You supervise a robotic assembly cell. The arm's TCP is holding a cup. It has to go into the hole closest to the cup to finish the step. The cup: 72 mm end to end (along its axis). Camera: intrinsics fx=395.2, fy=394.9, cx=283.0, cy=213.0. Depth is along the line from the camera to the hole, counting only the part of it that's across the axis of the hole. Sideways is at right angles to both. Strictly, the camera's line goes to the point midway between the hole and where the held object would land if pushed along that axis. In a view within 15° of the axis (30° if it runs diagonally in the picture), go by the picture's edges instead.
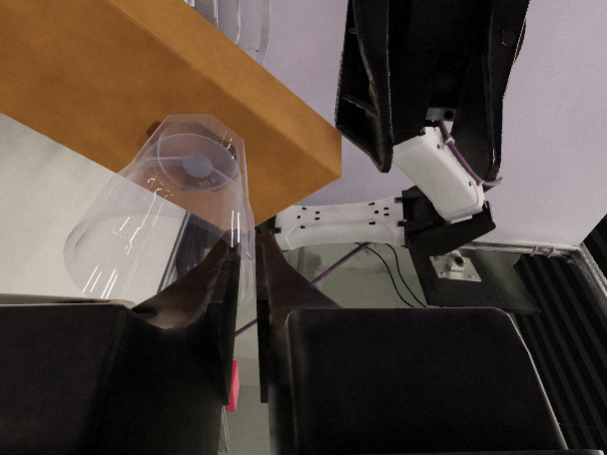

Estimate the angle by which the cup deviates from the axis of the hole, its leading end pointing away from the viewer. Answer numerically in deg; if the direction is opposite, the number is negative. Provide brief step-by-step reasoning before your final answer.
Leading end at (198, 155)
50 mm back along its center line: (176, 230)
If it were straight, that would be at (172, 246)
The difference has a component of 13.4 px toward the viewer
At about 1.27 px/mm, that's 13.4 / 1.27 = 10.6 mm
Its rear end leans asin(10.6 / 50) = 12° that way, so its leading end points away from the viewer
Final answer: 12
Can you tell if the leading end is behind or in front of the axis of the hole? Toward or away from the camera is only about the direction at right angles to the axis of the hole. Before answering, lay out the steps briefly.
Leading end at (198, 155), hole at (189, 159)
Gap along the axis ≈ 7.3 mm
Pushed straight in, it lands at (201, 144)
Its miss has a component of 18.3 px toward the viewer
Scale that way ≈ 1.35 px/mm
Offset = 18.3 / 1.35 = 13.6 mm
Final answer: In front
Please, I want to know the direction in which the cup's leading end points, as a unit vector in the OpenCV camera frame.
[0.01, -0.68, 0.73]
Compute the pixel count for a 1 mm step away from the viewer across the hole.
1.3
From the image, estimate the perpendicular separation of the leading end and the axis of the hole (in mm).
14.1
